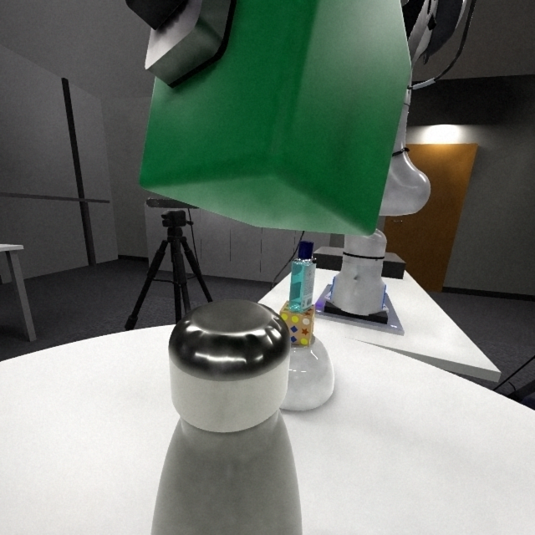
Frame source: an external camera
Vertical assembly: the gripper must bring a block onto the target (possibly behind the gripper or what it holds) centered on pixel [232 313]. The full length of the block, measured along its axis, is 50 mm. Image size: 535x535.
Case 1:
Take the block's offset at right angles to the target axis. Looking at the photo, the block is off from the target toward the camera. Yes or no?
Yes
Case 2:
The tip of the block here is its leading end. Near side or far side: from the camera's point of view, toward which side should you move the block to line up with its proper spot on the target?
Far side
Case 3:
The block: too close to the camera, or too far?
Too close
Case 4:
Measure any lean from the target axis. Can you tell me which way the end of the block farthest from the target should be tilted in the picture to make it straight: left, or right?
Left
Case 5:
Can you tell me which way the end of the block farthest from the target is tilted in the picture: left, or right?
Right
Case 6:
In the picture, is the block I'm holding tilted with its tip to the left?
Yes
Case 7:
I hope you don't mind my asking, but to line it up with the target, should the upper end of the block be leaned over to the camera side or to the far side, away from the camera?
Camera side
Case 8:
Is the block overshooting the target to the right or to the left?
right
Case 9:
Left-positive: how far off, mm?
-8 mm
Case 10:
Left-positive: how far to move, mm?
8 mm
